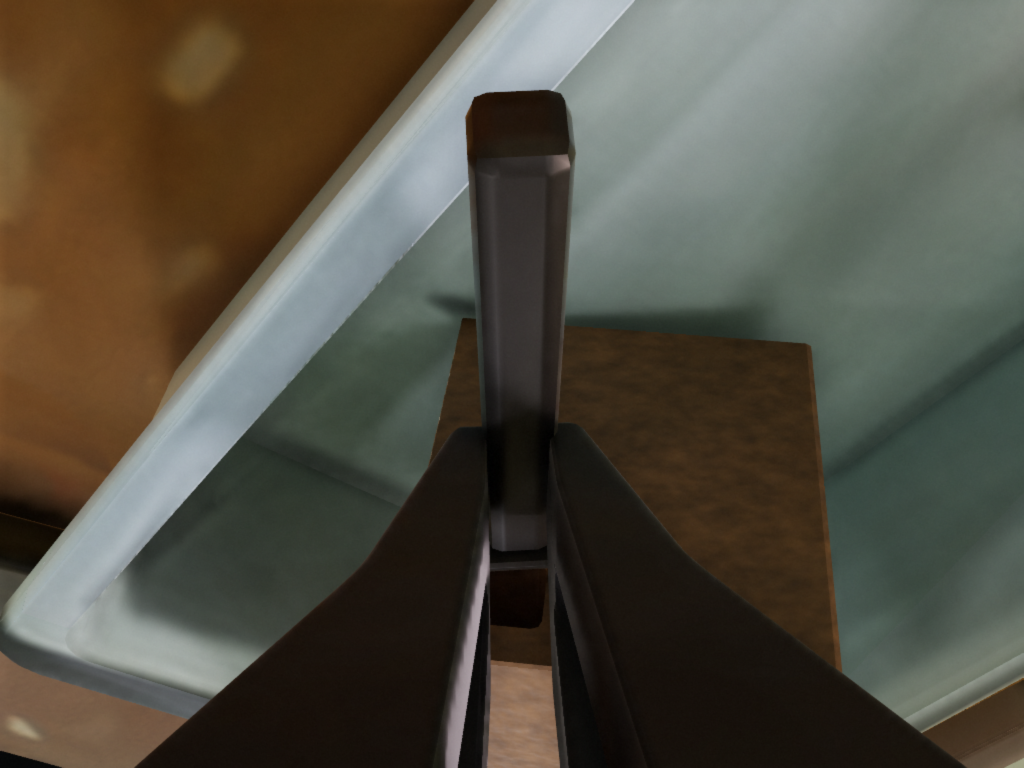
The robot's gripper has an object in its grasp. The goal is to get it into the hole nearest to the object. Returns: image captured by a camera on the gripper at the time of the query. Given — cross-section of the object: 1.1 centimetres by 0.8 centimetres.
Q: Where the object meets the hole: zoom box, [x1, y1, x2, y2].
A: [260, 130, 840, 710]
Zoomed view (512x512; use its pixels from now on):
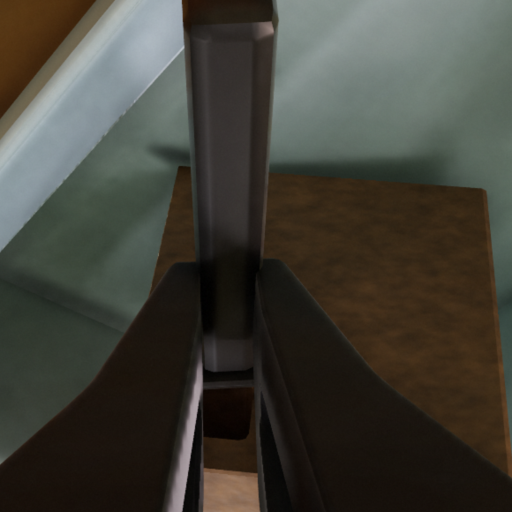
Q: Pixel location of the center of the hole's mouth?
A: x=204, y=406
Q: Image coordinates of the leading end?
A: x=216, y=362
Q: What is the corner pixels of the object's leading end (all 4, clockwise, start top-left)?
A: x=173, y=336, x=256, y=331, x=261, y=389, x=175, y=394
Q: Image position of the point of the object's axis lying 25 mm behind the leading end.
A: x=214, y=273
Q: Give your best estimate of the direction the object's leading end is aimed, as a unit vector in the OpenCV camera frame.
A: [0.00, 0.50, 0.86]
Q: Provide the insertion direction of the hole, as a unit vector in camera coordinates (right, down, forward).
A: [0.01, 0.72, 0.70]
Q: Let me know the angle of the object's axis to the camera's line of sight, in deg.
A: 22.5
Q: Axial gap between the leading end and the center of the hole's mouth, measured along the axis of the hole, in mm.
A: 4.6 mm
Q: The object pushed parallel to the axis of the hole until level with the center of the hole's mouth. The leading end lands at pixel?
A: x=217, y=384
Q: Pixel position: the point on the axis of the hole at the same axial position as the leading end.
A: x=203, y=384
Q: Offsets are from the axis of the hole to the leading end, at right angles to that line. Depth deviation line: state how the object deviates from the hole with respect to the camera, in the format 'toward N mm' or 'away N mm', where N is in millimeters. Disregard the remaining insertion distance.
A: away 3.5 mm
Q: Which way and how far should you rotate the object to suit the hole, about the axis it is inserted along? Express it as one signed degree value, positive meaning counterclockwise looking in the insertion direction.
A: -10.0°
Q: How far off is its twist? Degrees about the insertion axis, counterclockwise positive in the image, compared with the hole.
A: +10.0
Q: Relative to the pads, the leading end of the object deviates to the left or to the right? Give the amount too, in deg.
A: 0.2 degrees right
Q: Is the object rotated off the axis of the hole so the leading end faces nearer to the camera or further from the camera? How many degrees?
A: 15.7 degrees further
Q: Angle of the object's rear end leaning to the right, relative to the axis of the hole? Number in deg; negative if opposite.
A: -0.3
